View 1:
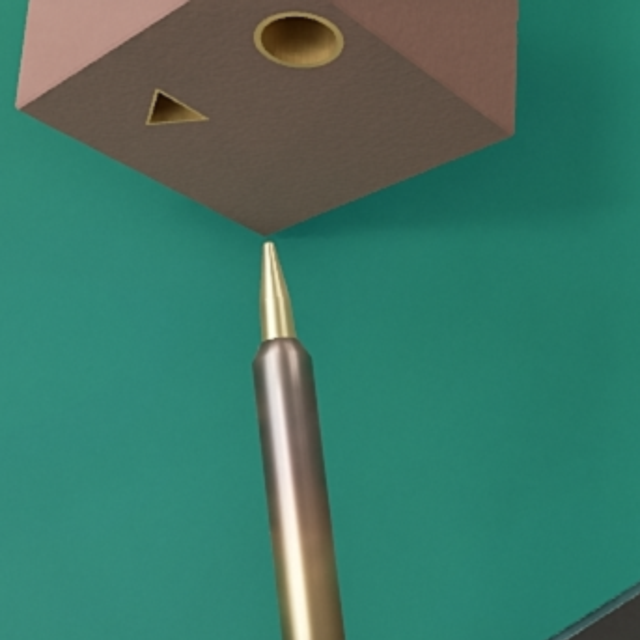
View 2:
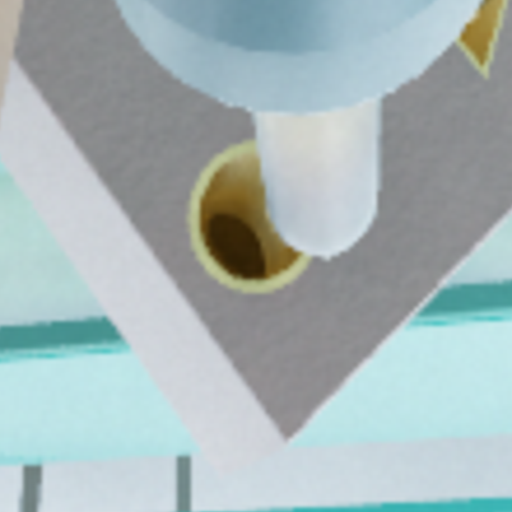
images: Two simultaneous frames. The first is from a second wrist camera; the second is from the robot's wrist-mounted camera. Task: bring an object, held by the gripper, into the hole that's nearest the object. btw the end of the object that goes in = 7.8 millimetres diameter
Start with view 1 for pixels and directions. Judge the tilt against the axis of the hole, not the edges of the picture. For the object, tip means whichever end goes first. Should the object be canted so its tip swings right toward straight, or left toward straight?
Right
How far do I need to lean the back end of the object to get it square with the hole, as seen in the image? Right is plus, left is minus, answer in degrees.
-10°
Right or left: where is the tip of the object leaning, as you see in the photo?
left
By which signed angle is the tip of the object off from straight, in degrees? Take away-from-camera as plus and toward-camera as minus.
-3°
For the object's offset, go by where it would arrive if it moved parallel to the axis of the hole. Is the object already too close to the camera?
Yes
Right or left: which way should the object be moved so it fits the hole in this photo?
right
